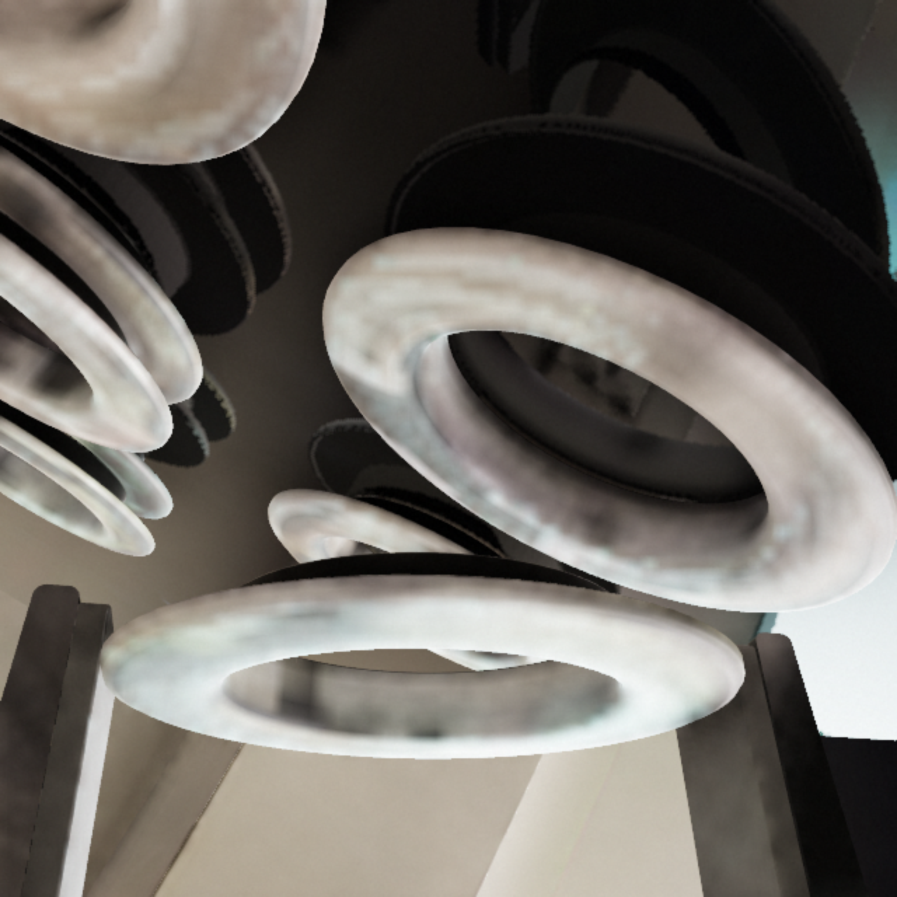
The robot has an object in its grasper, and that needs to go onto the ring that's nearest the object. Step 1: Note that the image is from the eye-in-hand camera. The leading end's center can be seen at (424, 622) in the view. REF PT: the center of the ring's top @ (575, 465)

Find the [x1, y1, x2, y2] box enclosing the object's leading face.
[221, 551, 625, 674]

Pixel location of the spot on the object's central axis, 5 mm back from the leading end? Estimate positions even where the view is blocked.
(423, 668)

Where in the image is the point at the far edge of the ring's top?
(524, 551)

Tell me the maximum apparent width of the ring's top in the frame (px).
605

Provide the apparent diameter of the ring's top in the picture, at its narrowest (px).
267

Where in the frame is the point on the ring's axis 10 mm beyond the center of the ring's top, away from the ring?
(537, 541)

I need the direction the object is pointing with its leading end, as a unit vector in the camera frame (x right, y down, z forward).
[0.01, -0.89, 0.45]

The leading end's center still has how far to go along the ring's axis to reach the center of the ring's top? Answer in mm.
22 mm

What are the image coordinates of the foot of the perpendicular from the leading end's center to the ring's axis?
(489, 636)

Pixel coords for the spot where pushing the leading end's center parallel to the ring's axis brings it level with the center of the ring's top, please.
(509, 463)

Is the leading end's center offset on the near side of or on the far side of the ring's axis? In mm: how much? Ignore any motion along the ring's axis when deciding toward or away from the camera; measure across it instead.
8 mm to the far side

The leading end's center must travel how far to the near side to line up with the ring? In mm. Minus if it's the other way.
8

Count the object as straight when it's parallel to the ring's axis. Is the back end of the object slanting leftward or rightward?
It slants rightward.

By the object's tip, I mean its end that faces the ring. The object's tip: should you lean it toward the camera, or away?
toward

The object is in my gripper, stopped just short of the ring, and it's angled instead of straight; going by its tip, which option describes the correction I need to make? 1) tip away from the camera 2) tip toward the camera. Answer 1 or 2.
2
